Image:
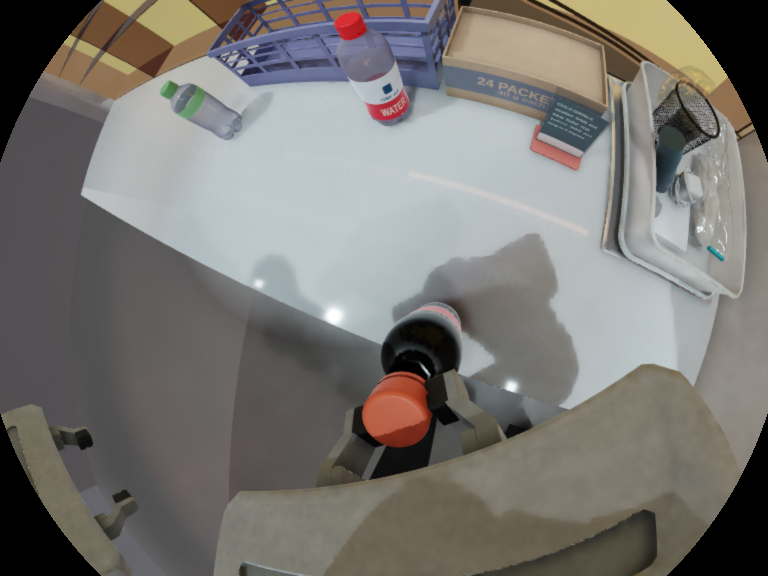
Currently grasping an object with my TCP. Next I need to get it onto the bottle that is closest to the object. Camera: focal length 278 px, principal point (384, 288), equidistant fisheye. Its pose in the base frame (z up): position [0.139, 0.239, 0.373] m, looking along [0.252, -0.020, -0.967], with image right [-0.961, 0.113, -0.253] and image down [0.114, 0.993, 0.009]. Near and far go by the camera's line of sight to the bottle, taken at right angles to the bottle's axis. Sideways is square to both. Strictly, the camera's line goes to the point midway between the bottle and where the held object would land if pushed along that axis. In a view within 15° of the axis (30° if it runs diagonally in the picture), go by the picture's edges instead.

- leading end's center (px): (404, 399)
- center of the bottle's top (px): (408, 379)
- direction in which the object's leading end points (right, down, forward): [0.27, -0.07, 0.96]
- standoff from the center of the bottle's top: 20.8 mm
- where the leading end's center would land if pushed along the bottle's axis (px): (411, 385)
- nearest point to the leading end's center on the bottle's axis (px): (401, 393)

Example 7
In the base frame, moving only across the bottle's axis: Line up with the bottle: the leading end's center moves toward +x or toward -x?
+x

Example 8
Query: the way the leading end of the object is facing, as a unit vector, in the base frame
[-0.02, -0.06, -1.00]

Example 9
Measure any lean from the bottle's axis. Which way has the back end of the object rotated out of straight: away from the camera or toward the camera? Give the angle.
Away from the camera, 3°

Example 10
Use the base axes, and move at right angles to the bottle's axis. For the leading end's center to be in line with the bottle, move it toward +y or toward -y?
-y

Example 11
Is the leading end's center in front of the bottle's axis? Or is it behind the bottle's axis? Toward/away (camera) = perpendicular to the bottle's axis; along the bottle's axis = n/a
behind

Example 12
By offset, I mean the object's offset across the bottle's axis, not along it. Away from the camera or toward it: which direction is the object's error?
Away from the camera.
